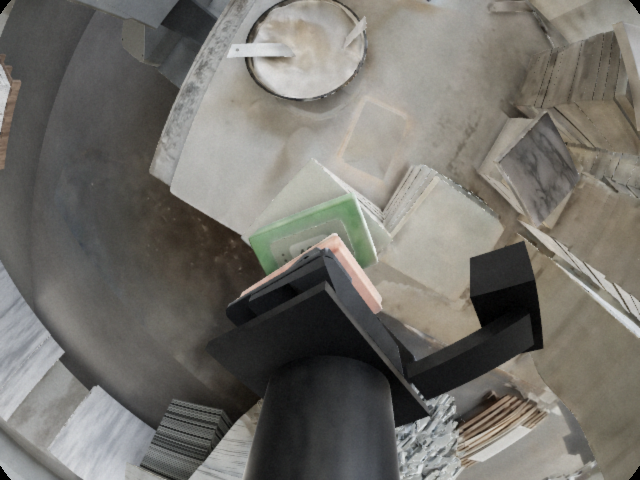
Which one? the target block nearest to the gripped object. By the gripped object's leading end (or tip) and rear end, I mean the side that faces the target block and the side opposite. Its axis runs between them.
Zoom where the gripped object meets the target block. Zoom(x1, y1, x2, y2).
zoom(210, 150, 450, 390)
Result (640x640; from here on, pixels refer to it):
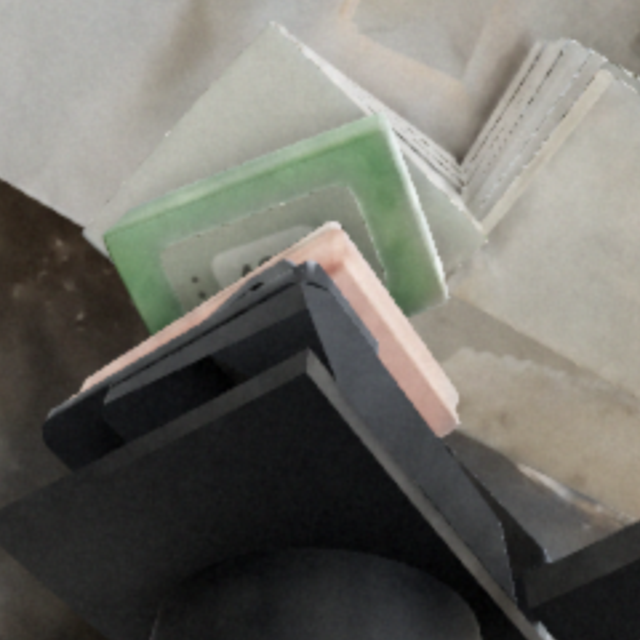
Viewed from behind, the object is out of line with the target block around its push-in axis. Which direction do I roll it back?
Clockwise
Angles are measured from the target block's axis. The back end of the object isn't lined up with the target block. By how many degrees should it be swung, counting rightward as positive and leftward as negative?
-6°
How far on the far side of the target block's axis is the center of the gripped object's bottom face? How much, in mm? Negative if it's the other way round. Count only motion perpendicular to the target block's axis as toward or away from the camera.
+32.0
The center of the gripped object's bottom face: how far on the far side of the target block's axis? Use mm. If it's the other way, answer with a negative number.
+32.0
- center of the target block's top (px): (272,271)
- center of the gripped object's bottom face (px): (261,378)
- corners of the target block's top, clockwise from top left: (97,236), (386,126), (451,305), (176,390)
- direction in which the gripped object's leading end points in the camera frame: [0.00, -0.35, 0.94]
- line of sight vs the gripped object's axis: 31°
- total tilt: 6°
